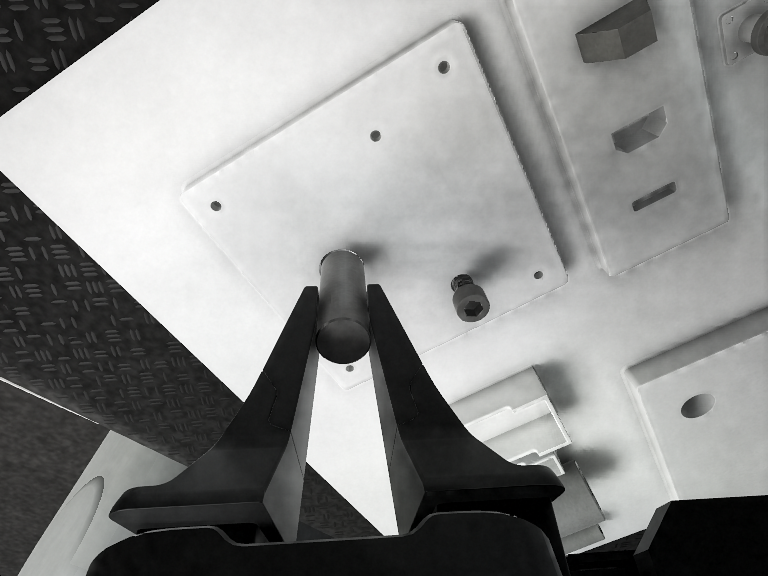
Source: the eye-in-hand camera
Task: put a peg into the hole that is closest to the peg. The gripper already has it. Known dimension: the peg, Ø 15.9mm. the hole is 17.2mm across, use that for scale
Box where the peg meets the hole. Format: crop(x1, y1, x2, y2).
crop(240, 220, 430, 410)
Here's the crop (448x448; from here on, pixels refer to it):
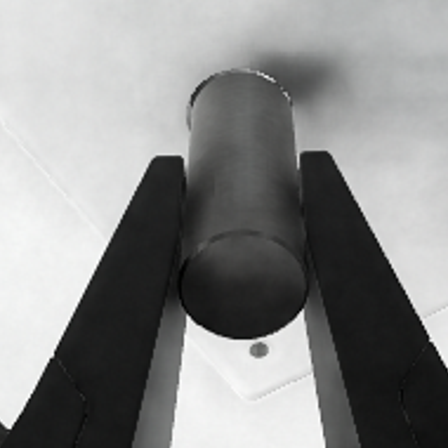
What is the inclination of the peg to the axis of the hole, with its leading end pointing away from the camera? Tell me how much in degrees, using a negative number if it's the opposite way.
5
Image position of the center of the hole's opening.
[239, 116]
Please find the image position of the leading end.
[242, 117]
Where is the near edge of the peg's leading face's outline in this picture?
[240, 70]
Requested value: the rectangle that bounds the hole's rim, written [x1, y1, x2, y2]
[187, 70, 291, 160]
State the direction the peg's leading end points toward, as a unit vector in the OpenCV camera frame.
[-0.08, -0.45, 0.89]
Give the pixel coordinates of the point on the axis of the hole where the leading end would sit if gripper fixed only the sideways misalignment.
[240, 136]
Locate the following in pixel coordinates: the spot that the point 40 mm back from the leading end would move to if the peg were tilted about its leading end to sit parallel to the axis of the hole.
[247, 270]
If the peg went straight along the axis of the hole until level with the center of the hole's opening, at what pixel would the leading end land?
[241, 97]
